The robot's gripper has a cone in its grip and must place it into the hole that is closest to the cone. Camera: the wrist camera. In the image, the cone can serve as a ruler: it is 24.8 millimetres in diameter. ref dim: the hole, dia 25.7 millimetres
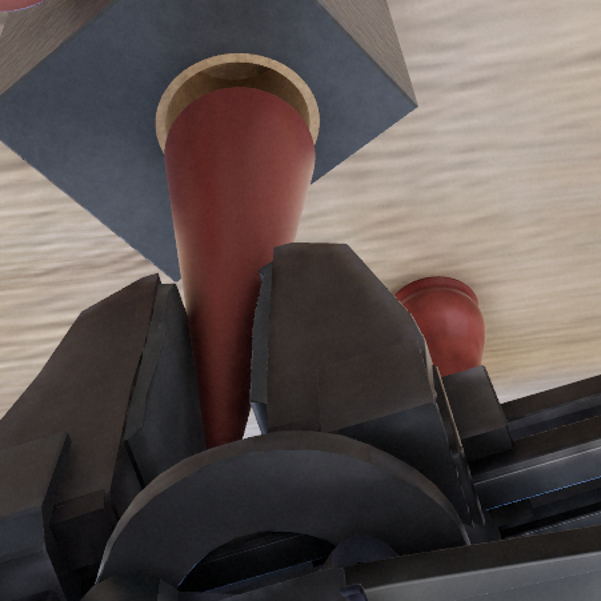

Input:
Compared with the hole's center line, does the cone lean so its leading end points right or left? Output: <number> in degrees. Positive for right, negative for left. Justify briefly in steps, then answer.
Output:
Leading end at (239, 156)
50 mm back along its center line: (230, 320)
If it were straight, that would be at (248, 377)
The difference has a component of 15.6 px left
At about 7.99 px/mm, that's 15.6 / 7.99 = 2.0 mm
Its tail end leans asin(2.0 / 50) = 2° that way, so its leading end points right
Final answer: +2

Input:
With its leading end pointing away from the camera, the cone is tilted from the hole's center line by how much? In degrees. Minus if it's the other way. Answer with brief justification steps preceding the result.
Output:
If it were straight, the cone would be seen about 34° from end-on
It's seen about 24° from end-on
Its tail end leans 34 - 24 = 10° towards the camera, so its leading end points away from the camera
Final answer: +10

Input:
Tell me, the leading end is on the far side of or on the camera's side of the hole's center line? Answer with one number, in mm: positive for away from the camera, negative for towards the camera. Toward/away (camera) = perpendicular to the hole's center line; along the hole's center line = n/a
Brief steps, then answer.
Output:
Leading end at (239, 156), hole at (237, 124)
Gap along the axis ≈ 14.4 mm
Pushed straight in, it lands at (238, 110)
Its miss has a component of 14.5 px towards the camera
Scale that way ≈ 4.77 px/mm
Offset = 14.5 / 4.77 = 3.0 mm
Final answer: -3.0

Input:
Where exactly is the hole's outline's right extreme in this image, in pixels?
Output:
(309, 122)

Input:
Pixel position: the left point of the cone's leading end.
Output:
(164, 158)

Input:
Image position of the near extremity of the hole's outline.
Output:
(235, 62)

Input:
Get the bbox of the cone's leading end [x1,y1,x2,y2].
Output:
[164, 86, 314, 223]

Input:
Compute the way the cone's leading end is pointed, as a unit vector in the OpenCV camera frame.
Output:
[-0.03, -0.35, 0.94]

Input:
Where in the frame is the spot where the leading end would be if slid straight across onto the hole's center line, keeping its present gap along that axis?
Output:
(239, 171)
